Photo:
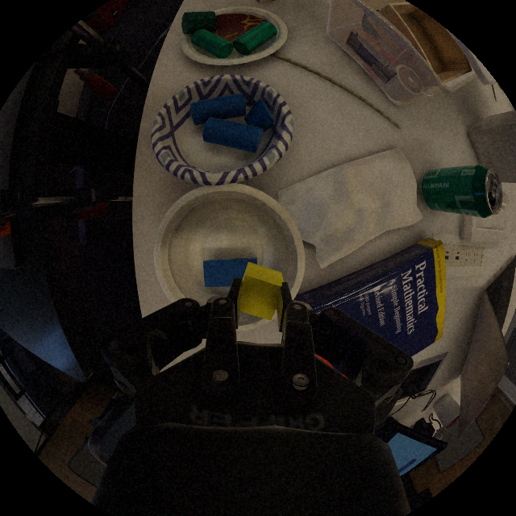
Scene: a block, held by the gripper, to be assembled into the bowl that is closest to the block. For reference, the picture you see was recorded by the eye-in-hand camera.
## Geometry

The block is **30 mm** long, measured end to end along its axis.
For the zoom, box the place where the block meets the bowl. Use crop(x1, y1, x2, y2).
crop(120, 150, 430, 460)
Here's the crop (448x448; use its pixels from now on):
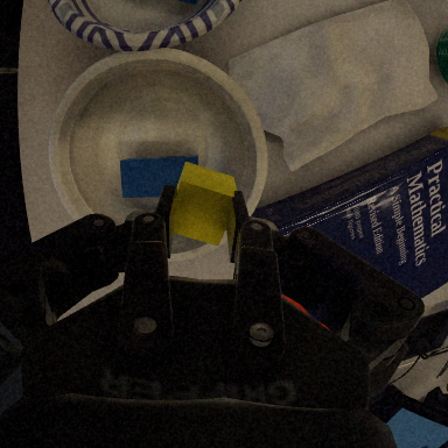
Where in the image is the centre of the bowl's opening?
[151, 166]
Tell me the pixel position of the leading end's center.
[201, 191]
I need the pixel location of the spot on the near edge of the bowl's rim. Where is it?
[178, 62]
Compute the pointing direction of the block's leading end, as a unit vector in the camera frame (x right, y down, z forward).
[0.02, -0.29, 0.96]
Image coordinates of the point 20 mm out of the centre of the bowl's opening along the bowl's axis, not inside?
[146, 175]
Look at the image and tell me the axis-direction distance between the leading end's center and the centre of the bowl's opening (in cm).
2.32
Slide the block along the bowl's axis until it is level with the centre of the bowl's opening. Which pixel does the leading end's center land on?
[201, 178]
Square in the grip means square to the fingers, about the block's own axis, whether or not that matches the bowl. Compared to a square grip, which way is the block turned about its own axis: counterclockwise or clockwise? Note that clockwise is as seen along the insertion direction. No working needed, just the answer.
Clockwise
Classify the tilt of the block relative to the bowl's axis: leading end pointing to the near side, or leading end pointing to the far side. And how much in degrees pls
2° to the near side
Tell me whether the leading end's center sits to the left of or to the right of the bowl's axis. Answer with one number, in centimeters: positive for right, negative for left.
3.44
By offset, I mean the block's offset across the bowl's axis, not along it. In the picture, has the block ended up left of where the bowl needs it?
No
